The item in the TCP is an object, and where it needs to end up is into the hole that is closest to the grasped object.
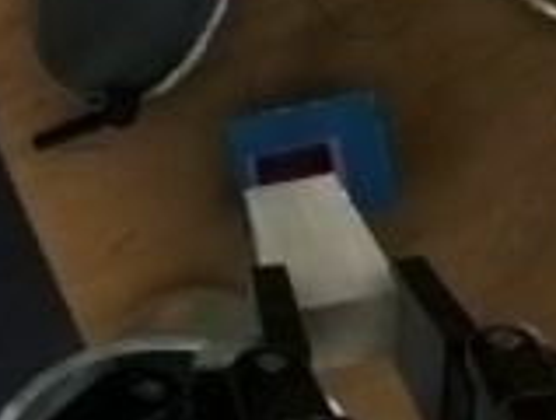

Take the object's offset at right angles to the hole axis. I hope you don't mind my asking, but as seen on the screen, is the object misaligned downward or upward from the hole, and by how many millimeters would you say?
Downward, 6 mm

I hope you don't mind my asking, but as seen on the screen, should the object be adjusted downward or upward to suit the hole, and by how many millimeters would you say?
Upward, 6 mm

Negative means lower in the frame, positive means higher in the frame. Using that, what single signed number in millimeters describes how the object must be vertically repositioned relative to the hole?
+6 mm

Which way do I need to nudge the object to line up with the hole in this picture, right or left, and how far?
Right, 3 mm

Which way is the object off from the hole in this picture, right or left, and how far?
Left, 3 mm

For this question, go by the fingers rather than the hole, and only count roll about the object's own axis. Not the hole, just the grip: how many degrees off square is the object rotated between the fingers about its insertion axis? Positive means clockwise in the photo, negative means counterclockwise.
-8°

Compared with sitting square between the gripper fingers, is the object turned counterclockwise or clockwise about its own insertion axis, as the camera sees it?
Counterclockwise

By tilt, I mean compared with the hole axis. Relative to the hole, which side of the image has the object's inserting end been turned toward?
Left

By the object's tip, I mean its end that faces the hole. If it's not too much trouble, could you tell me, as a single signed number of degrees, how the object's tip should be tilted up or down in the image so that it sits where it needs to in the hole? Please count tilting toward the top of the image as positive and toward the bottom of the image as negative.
-13°

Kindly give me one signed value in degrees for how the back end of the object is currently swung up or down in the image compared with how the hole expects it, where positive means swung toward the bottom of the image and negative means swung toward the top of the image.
+13°
